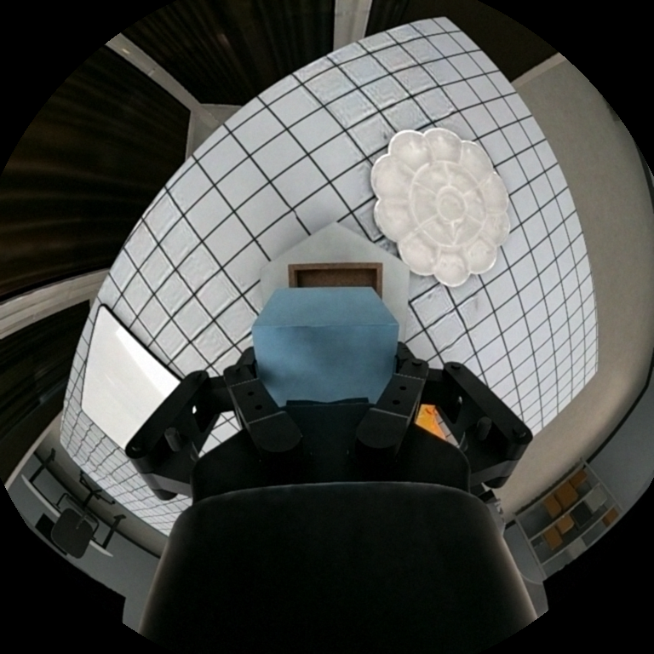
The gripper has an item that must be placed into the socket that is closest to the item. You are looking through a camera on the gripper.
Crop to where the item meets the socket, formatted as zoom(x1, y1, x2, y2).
zoom(220, 210, 420, 410)
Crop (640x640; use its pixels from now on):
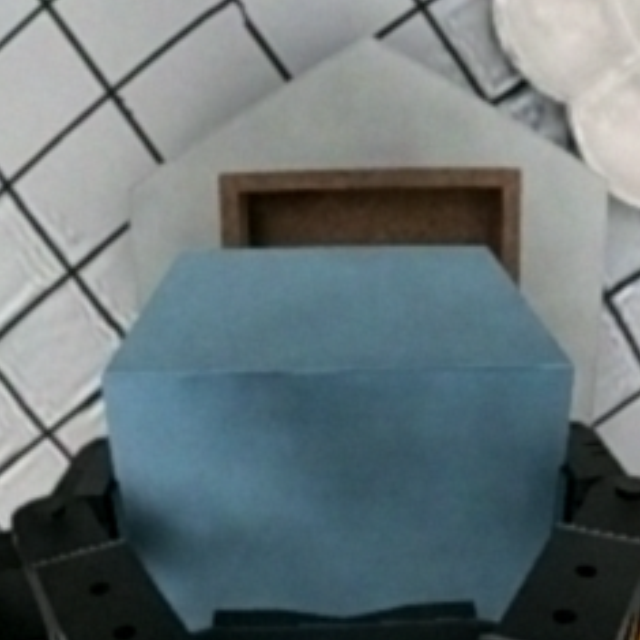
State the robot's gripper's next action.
Tilt the item's tail end 4 degrees toward the viewer, pivoting on its leading end. Shift the item 11.5 mm to the right and 6.8 mm toward the viewer. Then slide it straight in.
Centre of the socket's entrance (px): [373, 316]
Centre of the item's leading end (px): [335, 387]
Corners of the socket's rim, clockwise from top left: [236, 191], [504, 186], [495, 431], [251, 438]
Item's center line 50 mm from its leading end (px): [340, 498]
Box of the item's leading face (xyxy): [178, 244, 488, 511]
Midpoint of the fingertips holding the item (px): [337, 449]
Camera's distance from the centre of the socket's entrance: 22.7 cm
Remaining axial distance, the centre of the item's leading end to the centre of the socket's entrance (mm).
Can't tell exactly from this far: about 17 to 40 mm. A closer look would settle it.
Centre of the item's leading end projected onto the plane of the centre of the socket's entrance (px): [335, 342]
